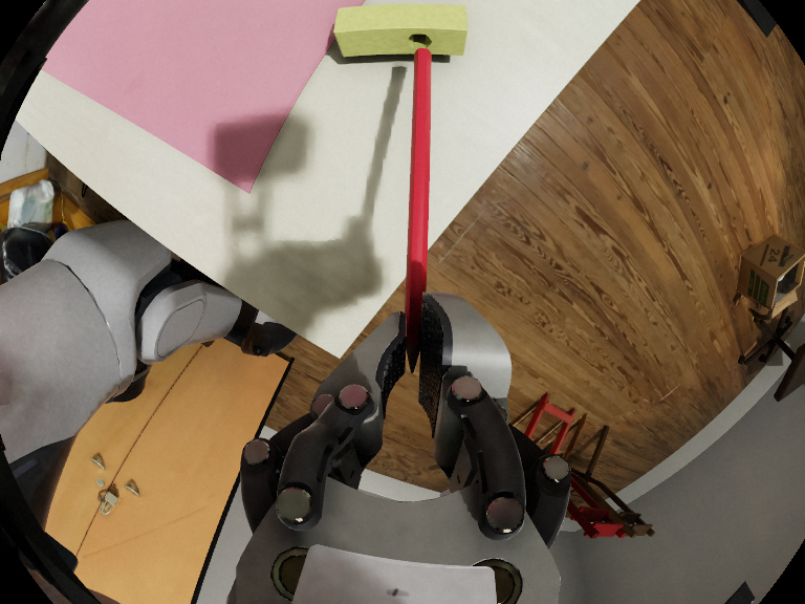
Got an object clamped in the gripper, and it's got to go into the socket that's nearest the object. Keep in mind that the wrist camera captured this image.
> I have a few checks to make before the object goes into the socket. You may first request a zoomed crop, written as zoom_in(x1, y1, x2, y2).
zoom_in(360, 10, 470, 120)
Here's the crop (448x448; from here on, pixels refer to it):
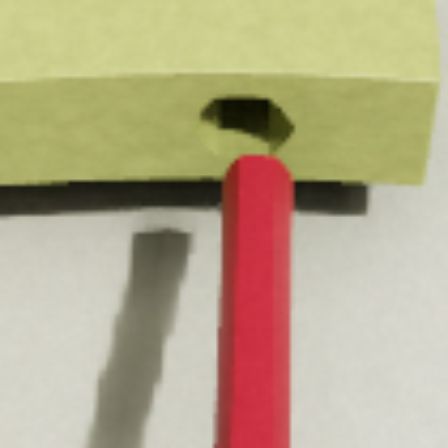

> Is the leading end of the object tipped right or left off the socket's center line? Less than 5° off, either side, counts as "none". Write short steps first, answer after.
Leading end at (258, 174)
30 mm back along its center line: (254, 355)
If it were straight, that would be at (254, 359)
The difference has a component of 0.1 px left
At about 8.61 px/mm, that's 0.1 / 8.61 = 0.0 mm
Its rear end leans asin(0.0 / 30) = 0° that way
Final answer: none

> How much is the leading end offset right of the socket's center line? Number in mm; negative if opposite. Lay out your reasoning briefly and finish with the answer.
Leading end at (258, 174), socket at (242, 127)
Gap along the axis ≈ 10.2 mm
Pushed straight in, it lands at (259, 120)
Its miss has a component of 16.0 px right
Scale that way ≈ 7.77 px/mm
Offset = 16.0 / 7.77 = 2.1 mm
Final answer: 2.1

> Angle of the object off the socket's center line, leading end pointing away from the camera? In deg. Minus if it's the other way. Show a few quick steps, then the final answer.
Leading end at (258, 174)
30 mm back along its center line: (254, 355)
If it were straight, that would be at (254, 359)
The difference has a component of 3.8 px towards the camera
At about 4.41 px/mm, that's 3.8 / 4.41 = 0.9 mm
Its rear end leans asin(0.9 / 30) = 2° that way, so its leading end points away from the camera
Final answer: 2

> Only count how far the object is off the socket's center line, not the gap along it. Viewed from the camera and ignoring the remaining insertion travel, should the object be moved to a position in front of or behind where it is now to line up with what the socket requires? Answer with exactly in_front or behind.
behind

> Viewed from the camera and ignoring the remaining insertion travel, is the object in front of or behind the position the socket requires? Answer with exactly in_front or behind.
in_front
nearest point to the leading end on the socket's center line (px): (241, 182)
